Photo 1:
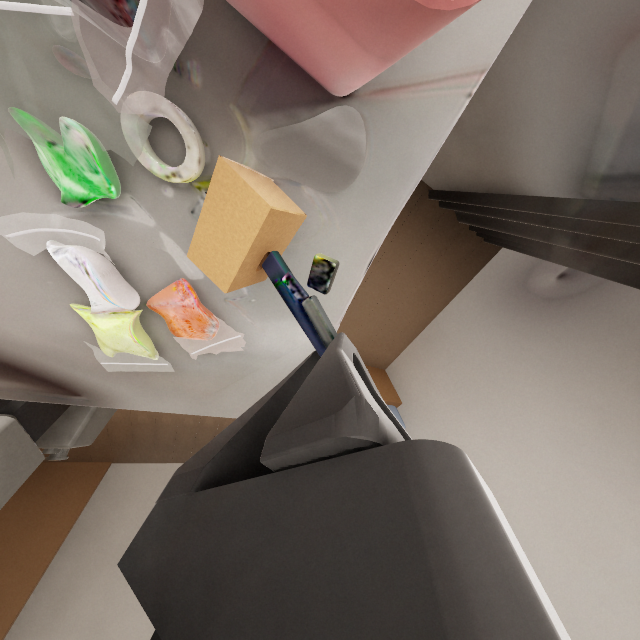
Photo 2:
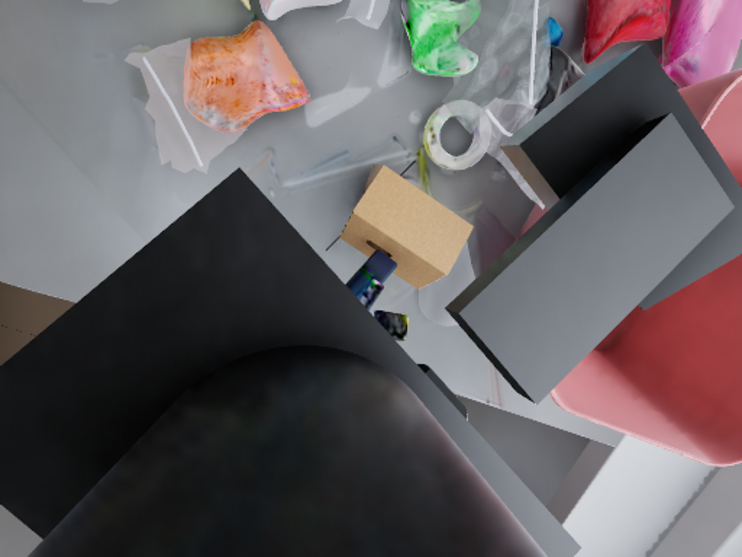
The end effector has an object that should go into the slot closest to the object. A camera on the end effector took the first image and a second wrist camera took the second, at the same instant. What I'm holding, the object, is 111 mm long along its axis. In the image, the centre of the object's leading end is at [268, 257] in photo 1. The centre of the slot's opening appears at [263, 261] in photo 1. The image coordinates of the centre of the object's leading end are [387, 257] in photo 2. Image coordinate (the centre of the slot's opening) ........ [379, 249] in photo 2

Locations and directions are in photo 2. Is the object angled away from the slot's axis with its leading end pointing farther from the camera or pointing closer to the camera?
Farther

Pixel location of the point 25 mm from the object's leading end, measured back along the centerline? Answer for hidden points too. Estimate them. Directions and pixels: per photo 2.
[358, 290]

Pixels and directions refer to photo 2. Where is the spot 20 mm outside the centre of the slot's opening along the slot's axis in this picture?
[360, 280]

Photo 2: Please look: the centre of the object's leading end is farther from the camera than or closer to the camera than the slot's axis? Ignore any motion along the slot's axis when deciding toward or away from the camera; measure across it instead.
Closer

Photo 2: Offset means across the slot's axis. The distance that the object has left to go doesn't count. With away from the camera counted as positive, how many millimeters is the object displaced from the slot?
-2.0 mm

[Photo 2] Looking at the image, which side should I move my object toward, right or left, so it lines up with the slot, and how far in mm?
Left, 6.1 mm

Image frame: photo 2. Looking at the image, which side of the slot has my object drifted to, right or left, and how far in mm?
Right, 6.1 mm

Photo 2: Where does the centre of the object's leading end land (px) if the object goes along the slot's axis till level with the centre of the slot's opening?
[389, 254]

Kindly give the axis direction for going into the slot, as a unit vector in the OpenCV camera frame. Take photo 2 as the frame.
[0.49, -0.81, 0.31]

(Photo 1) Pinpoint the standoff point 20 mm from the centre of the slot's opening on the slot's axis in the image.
[287, 284]

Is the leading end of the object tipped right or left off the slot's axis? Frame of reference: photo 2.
Right

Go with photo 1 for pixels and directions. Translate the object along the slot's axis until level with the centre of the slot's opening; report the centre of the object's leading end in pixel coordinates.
[265, 254]

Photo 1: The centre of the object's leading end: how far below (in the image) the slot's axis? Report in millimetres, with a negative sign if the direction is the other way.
-4.0

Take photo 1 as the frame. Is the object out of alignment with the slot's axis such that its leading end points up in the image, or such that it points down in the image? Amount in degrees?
Up, 13°
